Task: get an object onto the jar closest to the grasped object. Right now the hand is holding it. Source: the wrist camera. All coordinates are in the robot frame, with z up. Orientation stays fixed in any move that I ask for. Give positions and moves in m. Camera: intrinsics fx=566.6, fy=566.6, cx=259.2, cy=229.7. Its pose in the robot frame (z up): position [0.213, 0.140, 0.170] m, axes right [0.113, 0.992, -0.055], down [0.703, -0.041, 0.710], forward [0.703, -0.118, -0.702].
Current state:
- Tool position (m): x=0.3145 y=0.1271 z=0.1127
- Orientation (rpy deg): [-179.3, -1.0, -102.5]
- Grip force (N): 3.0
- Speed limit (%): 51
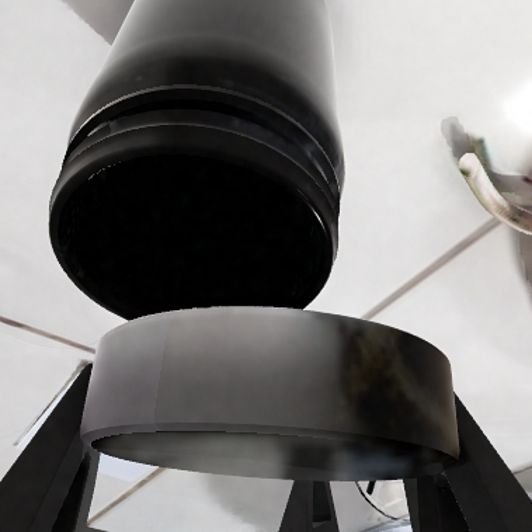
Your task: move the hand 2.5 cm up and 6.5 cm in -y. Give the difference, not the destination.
x=0.0000 y=-0.0650 z=0.0250
